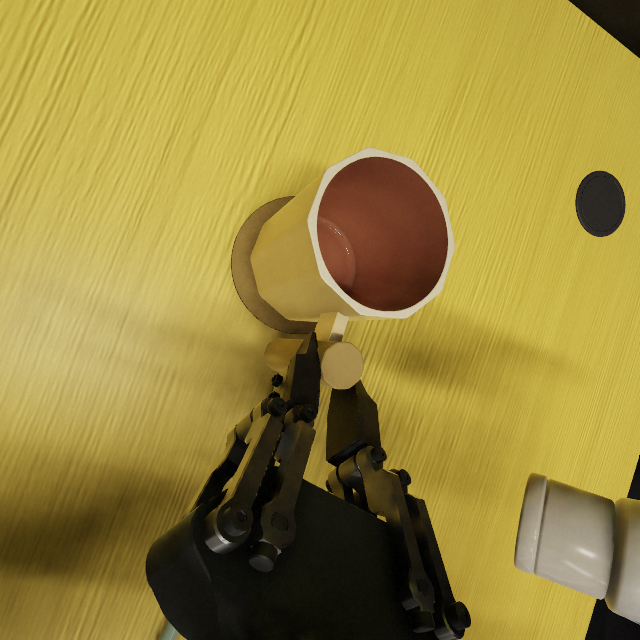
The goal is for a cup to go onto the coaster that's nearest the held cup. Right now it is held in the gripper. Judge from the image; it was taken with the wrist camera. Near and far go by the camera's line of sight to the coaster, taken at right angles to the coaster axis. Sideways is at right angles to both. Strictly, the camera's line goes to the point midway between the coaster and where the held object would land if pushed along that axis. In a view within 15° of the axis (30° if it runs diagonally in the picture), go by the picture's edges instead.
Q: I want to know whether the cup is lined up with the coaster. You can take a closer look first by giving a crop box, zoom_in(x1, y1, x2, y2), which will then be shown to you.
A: zoom_in(140, 130, 430, 420)
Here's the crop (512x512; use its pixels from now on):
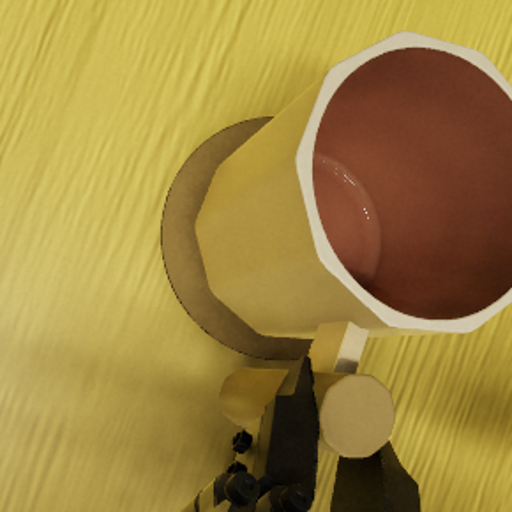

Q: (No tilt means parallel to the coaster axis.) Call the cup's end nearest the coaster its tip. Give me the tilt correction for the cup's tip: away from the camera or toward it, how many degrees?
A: Away from the camera, 8°

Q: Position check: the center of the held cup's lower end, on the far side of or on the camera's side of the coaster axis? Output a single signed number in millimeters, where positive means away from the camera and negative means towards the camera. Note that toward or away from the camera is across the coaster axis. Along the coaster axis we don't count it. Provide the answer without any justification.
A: 1.8
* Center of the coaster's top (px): (285, 239)
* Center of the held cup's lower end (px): (295, 239)
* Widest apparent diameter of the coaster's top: 246 px
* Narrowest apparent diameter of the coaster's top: 233 px
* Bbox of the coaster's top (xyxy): [161, 117, 397, 361]
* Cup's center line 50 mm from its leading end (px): (350, 217)
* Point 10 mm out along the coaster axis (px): (291, 237)
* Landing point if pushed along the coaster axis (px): (290, 241)
